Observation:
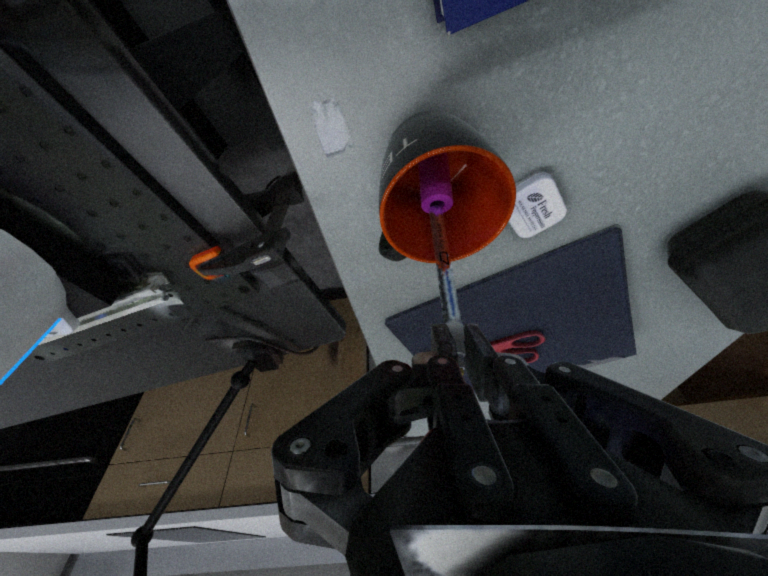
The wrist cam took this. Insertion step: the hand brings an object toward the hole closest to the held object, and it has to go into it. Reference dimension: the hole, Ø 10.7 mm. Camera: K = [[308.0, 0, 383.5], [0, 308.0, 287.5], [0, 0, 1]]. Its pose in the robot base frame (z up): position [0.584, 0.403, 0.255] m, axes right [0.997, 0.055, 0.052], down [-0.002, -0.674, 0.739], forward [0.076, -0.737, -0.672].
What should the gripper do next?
Swing the object's back end 2° to the left and 14° further from the camera, pivoting on its leading end. Move the object 1.6 mm to the right and 2.3 mm nearer to the camera. Then push it straight in.
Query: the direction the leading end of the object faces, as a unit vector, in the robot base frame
[0.04, 0.11, -0.99]
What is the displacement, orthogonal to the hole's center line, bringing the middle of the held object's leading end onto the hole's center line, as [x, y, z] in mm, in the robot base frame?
[0.9, 2.5, 1.0]
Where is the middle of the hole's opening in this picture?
[437, 205]
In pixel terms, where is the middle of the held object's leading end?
[435, 209]
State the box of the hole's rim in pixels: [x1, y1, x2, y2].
[429, 200, 444, 209]
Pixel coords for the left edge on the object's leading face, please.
[428, 210]
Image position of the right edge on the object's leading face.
[442, 208]
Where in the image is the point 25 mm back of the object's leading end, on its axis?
[439, 233]
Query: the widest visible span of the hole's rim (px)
15 px
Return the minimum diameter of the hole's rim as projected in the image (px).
9 px
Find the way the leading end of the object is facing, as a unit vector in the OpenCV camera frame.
[0.00, -0.81, 0.59]
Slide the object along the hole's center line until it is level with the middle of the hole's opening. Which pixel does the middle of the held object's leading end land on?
[435, 207]
